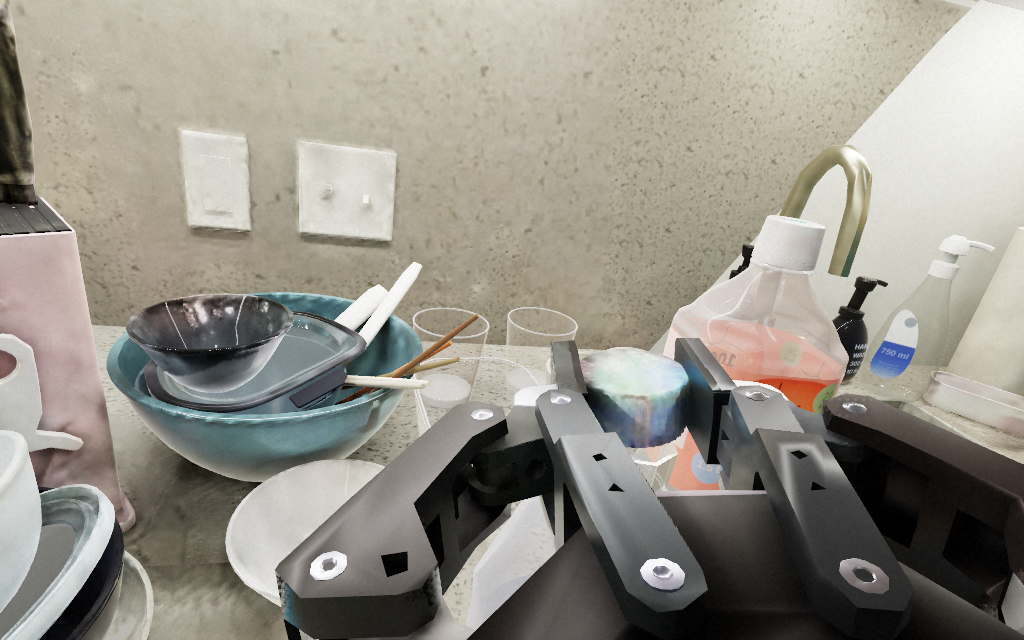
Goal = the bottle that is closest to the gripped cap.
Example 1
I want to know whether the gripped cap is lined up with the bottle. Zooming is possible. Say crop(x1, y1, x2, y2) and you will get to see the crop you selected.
crop(540, 340, 720, 520)
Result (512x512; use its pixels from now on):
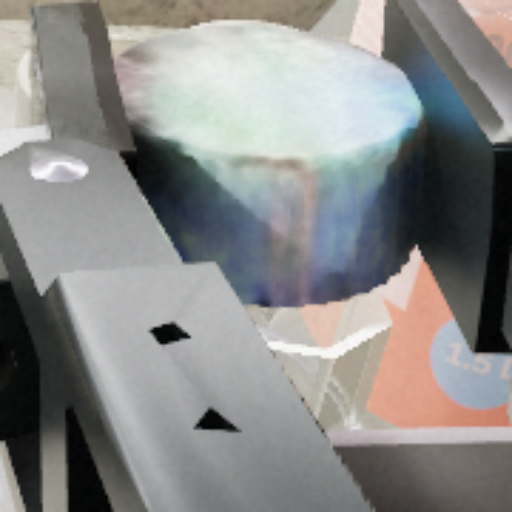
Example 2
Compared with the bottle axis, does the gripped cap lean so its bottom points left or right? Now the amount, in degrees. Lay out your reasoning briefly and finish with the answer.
Bottom at (251, 220)
10 mm back along its center line: (256, 136)
If it were straight, that would be at (272, 139)
The difference has a component of 16.3 px left
At about 9.84 px/mm, that's 16.3 / 9.84 = 1.7 mm
Its top leans asin(1.7 / 10) = 10° that way, so its bottom points right
Answer: Right, 10°
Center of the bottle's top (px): (259, 274)
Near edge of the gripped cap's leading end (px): (227, 306)
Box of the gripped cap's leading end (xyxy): [94, 145, 415, 310]
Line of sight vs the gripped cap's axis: 60°
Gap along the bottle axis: 5.3 mm
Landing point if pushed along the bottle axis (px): (240, 261)
